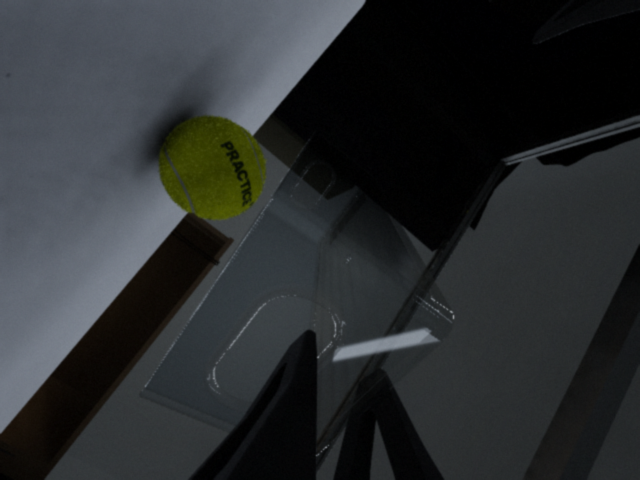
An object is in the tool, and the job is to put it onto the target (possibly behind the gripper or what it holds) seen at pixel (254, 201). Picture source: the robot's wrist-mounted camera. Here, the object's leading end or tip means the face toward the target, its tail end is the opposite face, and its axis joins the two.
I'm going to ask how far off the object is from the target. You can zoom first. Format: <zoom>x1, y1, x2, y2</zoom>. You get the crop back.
<zoom>60, 90, 410, 440</zoom>
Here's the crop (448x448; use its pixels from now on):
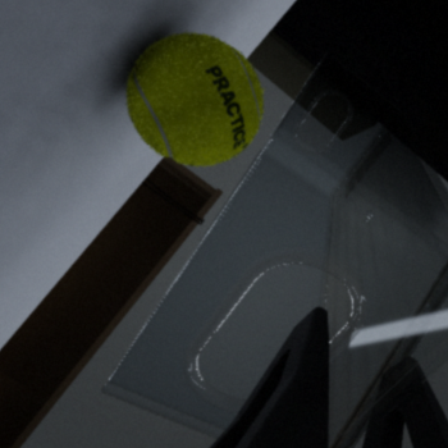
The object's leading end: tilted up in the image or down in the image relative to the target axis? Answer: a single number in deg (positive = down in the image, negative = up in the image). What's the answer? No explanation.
4
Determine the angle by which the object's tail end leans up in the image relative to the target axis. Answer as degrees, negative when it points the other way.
4
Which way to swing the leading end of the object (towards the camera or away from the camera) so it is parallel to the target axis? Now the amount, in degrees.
0 degrees
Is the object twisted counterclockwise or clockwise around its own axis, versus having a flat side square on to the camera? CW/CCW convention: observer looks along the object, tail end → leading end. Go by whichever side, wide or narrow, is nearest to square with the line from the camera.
counterclockwise
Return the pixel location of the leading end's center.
(263, 145)
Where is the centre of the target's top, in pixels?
(248, 142)
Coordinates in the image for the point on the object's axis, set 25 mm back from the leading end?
(302, 171)
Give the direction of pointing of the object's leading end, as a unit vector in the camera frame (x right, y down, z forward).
[-0.81, -0.55, -0.20]
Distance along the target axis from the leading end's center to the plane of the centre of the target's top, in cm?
0.73 cm
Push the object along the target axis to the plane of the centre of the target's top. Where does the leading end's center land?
(252, 136)
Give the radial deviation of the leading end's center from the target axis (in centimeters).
0.43
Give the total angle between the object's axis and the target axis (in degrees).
4
